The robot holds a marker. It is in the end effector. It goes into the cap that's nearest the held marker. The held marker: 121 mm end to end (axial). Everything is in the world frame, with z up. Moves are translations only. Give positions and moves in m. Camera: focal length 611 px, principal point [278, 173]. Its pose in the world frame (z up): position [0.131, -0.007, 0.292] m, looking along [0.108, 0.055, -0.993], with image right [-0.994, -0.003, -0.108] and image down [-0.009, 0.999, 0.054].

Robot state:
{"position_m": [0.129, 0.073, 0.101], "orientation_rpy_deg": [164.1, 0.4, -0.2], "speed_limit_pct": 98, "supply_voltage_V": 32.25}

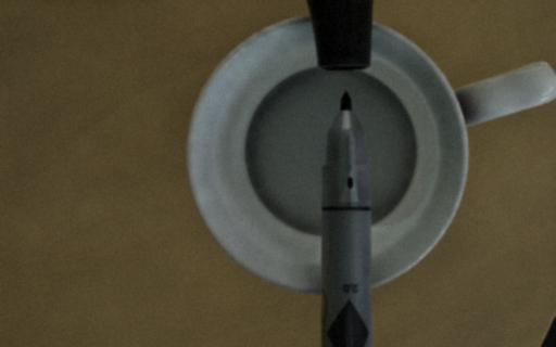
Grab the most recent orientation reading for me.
[164.1, 0.4, -0.2]
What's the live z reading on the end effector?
0.101 m
